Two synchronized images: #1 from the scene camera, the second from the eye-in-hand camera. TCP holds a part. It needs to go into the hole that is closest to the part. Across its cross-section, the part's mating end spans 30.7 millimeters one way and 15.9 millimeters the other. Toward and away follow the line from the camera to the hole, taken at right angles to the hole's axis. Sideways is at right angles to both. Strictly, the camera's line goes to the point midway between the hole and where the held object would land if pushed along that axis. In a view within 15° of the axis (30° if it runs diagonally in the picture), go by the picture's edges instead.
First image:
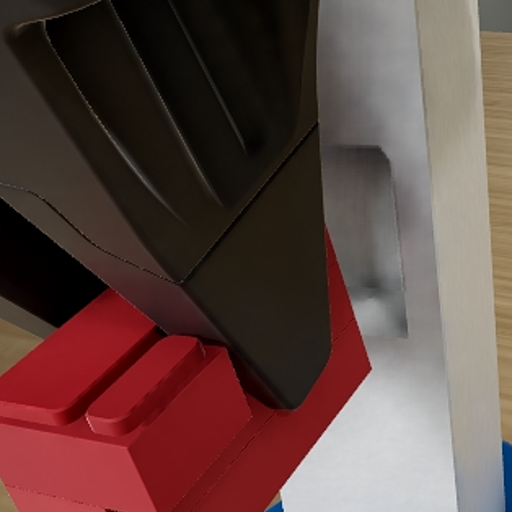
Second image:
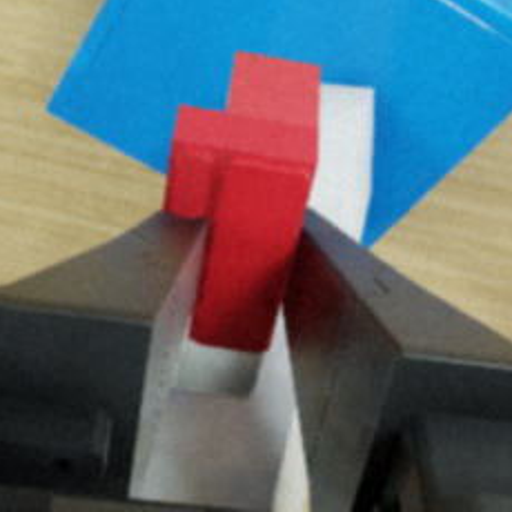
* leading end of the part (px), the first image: (299, 279)
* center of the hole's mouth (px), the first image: (339, 243)
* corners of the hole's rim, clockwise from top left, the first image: (264, 141), (388, 145), (408, 338), (296, 328)
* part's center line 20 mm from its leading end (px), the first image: (218, 364)
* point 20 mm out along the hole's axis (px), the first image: (293, 318)
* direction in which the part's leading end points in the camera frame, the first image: [0.44, -0.48, 0.76]
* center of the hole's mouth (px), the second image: (224, 328)
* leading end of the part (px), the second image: (233, 295)
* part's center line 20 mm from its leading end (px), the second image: (249, 223)
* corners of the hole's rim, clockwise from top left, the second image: (202, 265), (286, 276), (251, 399), (156, 385)
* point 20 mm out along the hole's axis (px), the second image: (217, 260)
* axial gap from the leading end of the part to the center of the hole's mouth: 11 mm
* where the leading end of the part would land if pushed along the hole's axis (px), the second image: (236, 329)
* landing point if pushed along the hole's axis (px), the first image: (323, 242)
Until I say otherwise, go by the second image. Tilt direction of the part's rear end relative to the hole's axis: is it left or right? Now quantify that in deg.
right, 11.9 deg
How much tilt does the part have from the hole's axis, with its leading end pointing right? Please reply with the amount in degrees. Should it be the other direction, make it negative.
-11.9
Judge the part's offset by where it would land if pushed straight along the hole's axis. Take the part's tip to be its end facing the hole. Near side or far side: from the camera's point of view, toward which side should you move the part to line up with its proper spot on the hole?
Far side
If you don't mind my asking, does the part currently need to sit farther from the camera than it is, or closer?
farther
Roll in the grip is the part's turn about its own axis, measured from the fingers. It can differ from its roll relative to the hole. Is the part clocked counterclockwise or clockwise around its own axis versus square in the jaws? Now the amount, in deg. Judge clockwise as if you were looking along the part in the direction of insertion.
clockwise, 2.1 deg
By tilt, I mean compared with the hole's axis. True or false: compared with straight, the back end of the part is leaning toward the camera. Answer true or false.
true
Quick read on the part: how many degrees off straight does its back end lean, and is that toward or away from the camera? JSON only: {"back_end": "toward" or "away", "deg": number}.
{"back_end": "toward", "deg": 1.7}
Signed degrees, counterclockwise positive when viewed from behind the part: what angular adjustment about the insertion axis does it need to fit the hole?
-9.2
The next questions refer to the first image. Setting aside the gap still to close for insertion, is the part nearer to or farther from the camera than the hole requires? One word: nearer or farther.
farther
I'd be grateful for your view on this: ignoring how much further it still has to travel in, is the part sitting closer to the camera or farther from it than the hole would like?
farther
